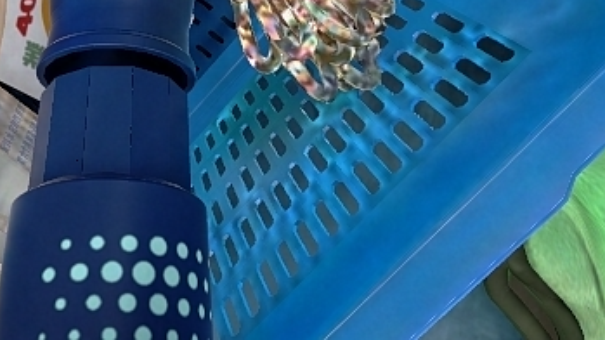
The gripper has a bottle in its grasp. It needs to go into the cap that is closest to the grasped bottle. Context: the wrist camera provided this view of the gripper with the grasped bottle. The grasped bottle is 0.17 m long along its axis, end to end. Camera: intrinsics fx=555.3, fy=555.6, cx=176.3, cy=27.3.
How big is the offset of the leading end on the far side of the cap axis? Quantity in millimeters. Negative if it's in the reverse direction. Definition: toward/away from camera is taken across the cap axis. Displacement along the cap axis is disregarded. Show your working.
Leading end at (115, 103), cap at (116, 80)
Gap along the axis ≈ 9.1 mm
Pushed straight in, it lands at (117, 73)
Its miss has a component of 7.0 px towards the camera
Scale that way ≈ 1.35 px/mm
Offset = 7.0 / 1.35 = 5.2 mm
Answer: -5.2
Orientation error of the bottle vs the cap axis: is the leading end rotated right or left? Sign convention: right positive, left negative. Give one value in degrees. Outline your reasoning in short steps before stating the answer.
Leading end at (115, 103)
50 mm back along its center line: (106, 294)
If it were straight, that would be at (103, 298)
The difference has a component of 2.7 px right
At about 4.24 px/mm, that's 2.7 / 4.24 = 0.6 mm
Its back end leans asin(0.6 / 50) = 1° that way, so its leading end points left
Answer: -1
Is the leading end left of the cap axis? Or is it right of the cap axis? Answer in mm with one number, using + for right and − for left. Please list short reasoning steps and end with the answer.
Leading end at (115, 103), cap at (116, 80)
Gap along the axis ≈ 9.1 mm
Pushed straight in, it lands at (117, 73)
Its miss has a component of 0.3 px right
Scale that way ≈ 3.38 px/mm
Offset = 0.3 / 3.38 = 0.1 mm
Answer: 0.1
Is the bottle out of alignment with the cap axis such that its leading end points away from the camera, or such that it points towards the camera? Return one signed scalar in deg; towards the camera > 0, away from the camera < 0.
-7
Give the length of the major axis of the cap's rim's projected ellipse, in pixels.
144 px
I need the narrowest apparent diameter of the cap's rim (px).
57 px
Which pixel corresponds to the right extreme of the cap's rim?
(188, 84)
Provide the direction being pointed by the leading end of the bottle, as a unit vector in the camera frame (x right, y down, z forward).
[-0.02, -0.81, 0.58]
